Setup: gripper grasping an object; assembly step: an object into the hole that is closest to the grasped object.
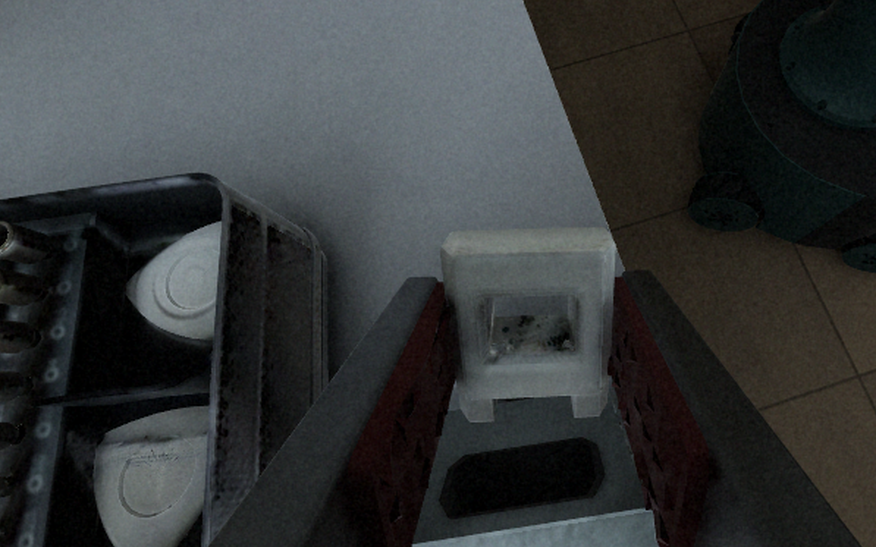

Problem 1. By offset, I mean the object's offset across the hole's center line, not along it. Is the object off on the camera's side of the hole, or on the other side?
the other side

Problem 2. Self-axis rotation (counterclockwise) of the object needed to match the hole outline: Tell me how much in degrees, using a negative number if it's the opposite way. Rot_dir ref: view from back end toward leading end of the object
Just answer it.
+1

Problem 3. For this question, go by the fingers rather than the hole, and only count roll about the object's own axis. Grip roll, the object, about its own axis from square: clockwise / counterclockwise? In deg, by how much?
0°

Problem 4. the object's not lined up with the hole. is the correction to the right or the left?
to the left

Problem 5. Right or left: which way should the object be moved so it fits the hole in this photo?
left

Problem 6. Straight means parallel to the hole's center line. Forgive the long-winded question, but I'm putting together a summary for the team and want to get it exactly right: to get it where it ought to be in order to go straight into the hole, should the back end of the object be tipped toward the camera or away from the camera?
Away

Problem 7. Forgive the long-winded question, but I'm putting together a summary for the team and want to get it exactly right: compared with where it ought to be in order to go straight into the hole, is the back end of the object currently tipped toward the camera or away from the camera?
Toward

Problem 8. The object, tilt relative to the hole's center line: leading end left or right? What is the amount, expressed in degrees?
6° left
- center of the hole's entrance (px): (522, 474)
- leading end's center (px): (534, 405)
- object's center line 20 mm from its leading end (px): (530, 311)
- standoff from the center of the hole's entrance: 13.4 mm
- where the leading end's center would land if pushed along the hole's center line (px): (544, 464)
